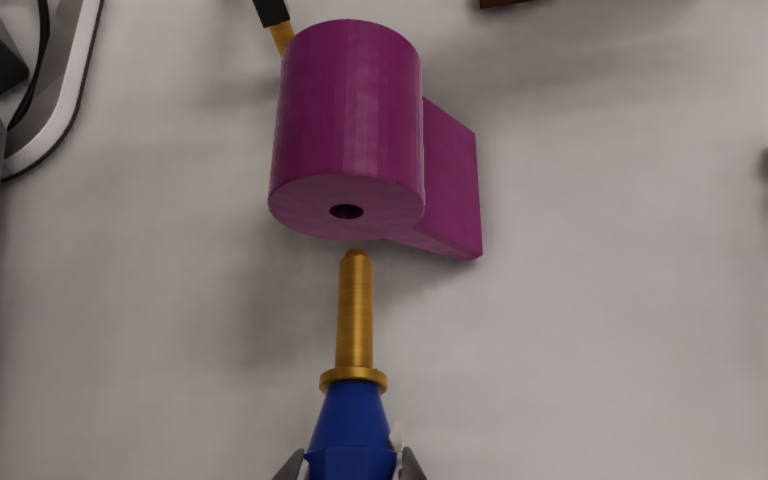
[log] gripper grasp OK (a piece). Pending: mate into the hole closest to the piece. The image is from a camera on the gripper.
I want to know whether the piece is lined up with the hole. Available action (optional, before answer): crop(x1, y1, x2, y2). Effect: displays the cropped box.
crop(180, 180, 420, 420)
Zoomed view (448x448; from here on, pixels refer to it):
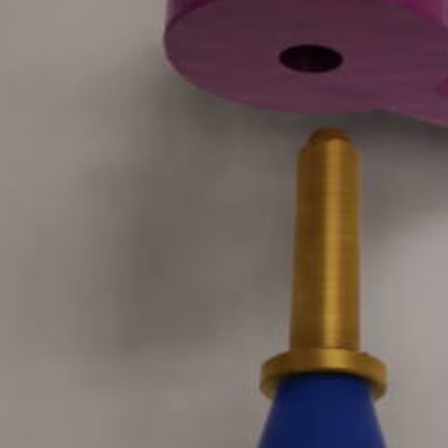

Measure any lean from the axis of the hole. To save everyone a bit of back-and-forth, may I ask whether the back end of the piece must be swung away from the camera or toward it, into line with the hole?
Away

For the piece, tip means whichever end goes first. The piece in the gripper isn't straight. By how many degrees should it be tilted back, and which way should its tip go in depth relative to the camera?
10.8°, tip toward the camera

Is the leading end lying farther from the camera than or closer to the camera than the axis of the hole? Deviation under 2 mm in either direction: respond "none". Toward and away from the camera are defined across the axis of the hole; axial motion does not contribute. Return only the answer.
Closer

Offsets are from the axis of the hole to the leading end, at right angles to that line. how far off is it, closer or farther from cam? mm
closer, 3.9 mm
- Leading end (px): (329, 135)
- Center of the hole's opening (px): (310, 59)
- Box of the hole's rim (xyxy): [278, 45, 342, 72]
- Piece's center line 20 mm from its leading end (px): (326, 281)
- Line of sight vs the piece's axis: 57.9°
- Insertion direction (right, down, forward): [0.01, -0.92, 0.39]
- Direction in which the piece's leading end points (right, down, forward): [-0.01, -0.83, 0.55]
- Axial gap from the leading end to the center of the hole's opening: 12.5 mm
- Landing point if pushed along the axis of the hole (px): (332, 47)
